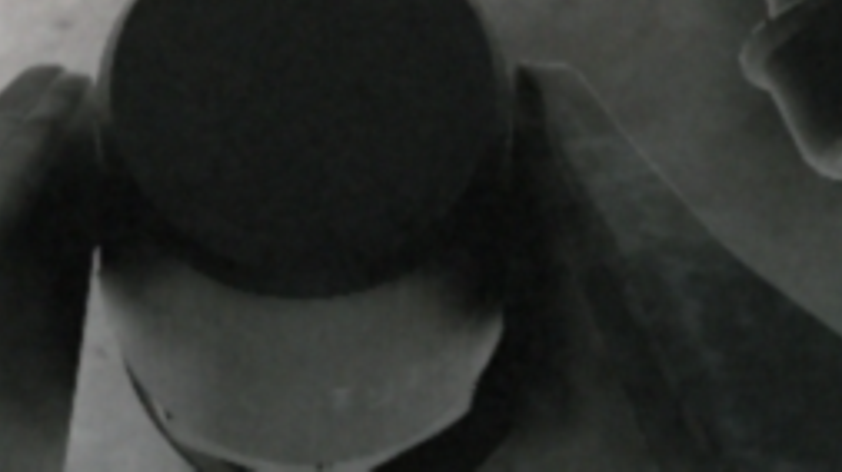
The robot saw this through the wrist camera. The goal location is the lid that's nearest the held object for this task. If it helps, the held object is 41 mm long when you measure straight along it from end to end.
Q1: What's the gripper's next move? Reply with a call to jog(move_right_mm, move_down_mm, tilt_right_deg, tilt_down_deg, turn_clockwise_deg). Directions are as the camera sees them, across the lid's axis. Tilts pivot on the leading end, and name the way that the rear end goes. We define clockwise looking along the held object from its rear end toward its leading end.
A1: jog(0.6, 0.0, -9, 18, 0)
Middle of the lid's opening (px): (327, 283)
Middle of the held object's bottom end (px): (305, 284)
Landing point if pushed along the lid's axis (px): (320, 283)
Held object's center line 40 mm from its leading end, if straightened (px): (186, 291)
